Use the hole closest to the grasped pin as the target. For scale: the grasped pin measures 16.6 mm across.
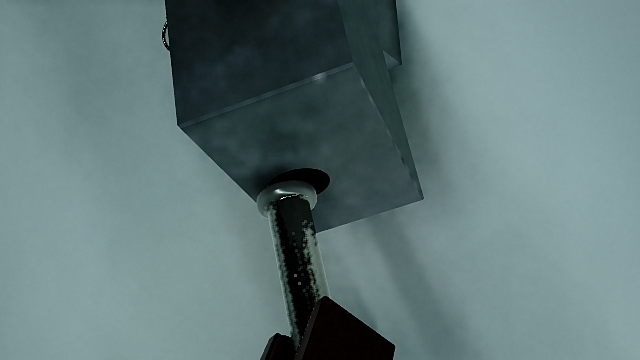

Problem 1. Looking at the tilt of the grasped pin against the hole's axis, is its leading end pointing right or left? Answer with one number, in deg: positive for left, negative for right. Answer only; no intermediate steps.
+1.5
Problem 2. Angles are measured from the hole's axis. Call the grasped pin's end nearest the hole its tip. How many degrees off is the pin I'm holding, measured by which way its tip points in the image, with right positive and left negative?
-1.5°
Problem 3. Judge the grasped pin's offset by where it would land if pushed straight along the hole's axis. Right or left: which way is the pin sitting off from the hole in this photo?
left
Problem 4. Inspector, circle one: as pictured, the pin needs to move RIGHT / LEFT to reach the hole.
Right
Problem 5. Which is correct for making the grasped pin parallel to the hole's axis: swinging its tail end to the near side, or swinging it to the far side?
far side
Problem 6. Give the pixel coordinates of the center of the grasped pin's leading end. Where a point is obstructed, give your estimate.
[285, 195]
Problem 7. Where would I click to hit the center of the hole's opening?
[298, 185]
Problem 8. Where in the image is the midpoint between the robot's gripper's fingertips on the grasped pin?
[329, 345]
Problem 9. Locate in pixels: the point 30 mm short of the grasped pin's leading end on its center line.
[306, 293]
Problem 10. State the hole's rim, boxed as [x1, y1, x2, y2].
[266, 168, 329, 200]
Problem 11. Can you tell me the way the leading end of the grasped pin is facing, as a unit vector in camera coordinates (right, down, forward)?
[-0.20, -0.82, 0.53]
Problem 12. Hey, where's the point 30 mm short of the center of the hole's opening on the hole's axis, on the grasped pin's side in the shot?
[317, 284]
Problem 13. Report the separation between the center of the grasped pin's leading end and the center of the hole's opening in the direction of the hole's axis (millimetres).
3 mm
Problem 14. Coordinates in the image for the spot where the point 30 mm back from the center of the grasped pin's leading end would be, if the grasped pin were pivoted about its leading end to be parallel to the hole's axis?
[303, 296]
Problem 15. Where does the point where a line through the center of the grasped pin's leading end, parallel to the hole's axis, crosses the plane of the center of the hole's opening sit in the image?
[284, 186]
